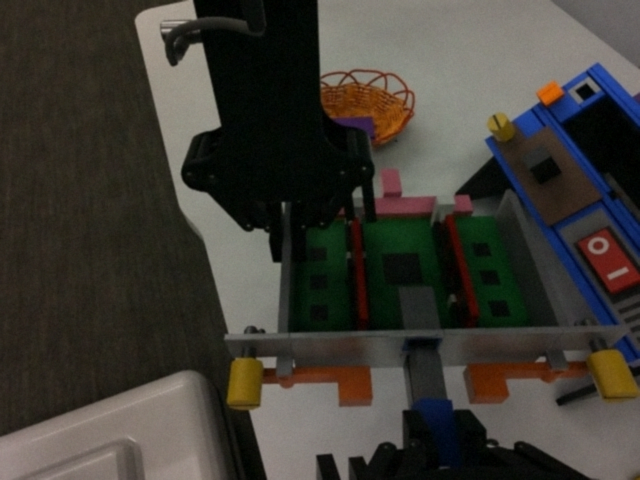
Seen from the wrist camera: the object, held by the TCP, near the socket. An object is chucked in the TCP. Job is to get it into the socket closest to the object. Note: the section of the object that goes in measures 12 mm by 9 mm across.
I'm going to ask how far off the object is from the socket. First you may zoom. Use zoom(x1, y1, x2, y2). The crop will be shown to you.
zoom(340, 300, 510, 470)
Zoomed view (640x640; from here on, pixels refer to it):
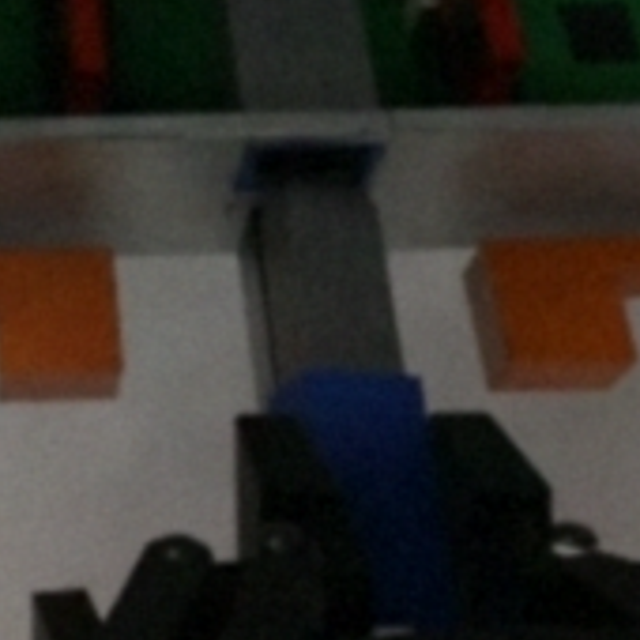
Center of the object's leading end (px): (314, 194)
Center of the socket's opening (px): (309, 168)
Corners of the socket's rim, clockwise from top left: (262, 151), (369, 149), (355, 184), (251, 186)
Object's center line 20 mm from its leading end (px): (338, 358)
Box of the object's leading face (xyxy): [260, 178, 369, 209]
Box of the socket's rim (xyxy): [251, 149, 369, 186]
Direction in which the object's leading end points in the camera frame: [0.00, -0.81, 0.59]
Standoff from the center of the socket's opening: 3.3 mm
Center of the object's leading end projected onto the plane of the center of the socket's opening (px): (310, 169)
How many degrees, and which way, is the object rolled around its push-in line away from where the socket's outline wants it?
14° clockwise.
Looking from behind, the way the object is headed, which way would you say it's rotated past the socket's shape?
Clockwise.
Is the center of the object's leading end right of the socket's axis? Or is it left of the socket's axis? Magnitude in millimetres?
0.1 mm right
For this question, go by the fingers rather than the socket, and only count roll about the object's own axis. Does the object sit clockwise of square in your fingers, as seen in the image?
Yes
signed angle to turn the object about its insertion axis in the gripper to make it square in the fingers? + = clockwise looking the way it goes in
-14°
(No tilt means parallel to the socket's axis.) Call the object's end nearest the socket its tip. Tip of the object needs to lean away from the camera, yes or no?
Yes
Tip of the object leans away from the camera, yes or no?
No
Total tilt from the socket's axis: 2 degrees
